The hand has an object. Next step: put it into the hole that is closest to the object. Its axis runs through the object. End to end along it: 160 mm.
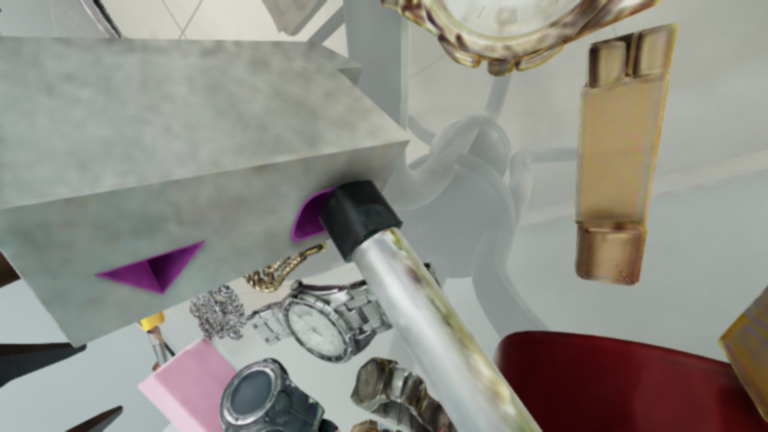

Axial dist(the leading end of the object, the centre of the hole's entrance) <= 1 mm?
yes
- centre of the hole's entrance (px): (323, 213)
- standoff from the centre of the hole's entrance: 0.5 mm
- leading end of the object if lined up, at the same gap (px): (324, 214)
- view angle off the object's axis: 62°
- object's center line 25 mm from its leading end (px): (400, 282)
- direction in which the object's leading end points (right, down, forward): [-0.54, -0.76, 0.36]
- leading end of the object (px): (344, 198)

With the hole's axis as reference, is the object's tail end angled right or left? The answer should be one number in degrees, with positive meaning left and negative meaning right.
+7
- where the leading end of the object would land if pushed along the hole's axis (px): (343, 196)
